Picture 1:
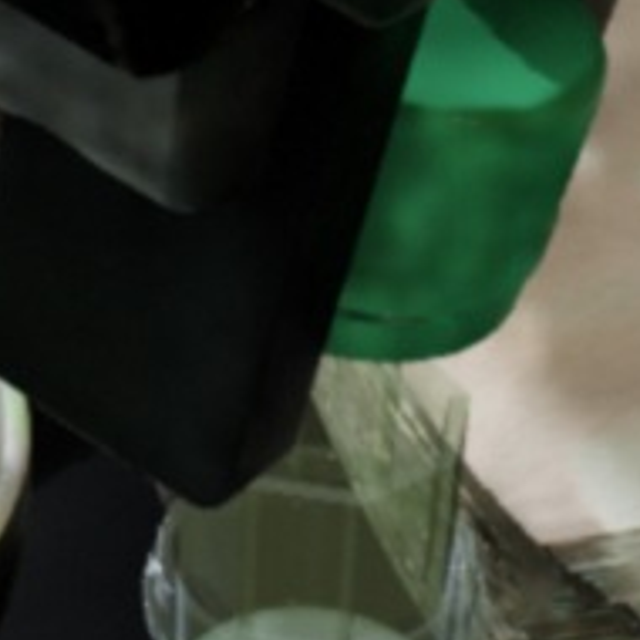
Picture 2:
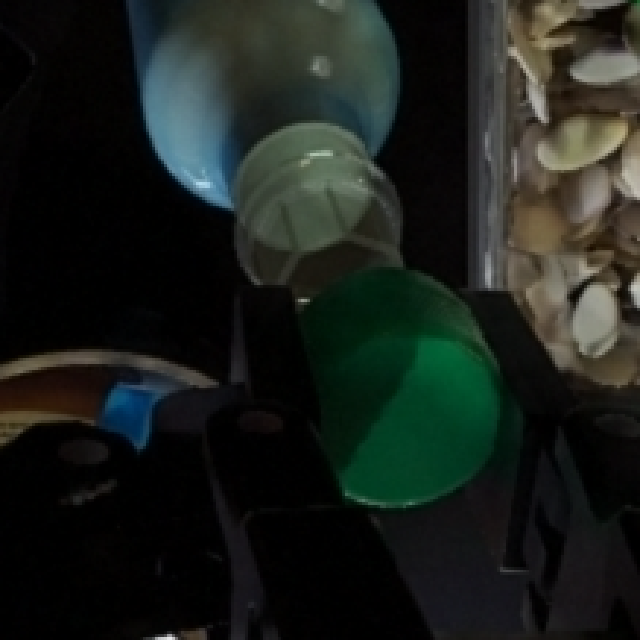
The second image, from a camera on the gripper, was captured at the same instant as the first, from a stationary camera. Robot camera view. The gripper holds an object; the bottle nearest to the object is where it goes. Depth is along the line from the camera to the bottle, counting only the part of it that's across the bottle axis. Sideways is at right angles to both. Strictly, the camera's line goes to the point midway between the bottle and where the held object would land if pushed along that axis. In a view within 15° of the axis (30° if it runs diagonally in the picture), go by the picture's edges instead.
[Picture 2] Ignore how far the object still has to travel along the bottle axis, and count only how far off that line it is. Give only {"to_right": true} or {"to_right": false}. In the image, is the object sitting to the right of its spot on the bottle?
{"to_right": true}
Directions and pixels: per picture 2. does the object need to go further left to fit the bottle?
yes
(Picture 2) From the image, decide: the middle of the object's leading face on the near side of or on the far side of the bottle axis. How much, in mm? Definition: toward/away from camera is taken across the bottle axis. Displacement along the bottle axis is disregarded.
Near side, 0.2 mm
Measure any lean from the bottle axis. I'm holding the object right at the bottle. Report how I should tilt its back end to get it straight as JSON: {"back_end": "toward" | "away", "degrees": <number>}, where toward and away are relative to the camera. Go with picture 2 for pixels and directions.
{"back_end": "away", "degrees": 12.1}
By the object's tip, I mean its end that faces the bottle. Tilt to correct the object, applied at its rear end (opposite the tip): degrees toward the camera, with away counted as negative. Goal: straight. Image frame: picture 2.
-12.1°
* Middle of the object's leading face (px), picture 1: (335, 235)
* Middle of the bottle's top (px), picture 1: (326, 408)
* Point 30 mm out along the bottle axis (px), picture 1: (349, 34)
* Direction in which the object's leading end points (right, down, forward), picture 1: [-0.20, 0.74, 0.65]
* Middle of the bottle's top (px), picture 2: (340, 294)
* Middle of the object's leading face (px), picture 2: (378, 355)
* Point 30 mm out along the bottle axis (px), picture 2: (386, 428)
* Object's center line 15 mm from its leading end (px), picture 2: (398, 408)
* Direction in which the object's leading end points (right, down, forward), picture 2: [0.00, -0.47, 0.88]
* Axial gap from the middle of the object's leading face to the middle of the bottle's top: 16.3 mm
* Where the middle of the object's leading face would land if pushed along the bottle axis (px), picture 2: (354, 288)
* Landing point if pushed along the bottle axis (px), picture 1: (323, 427)
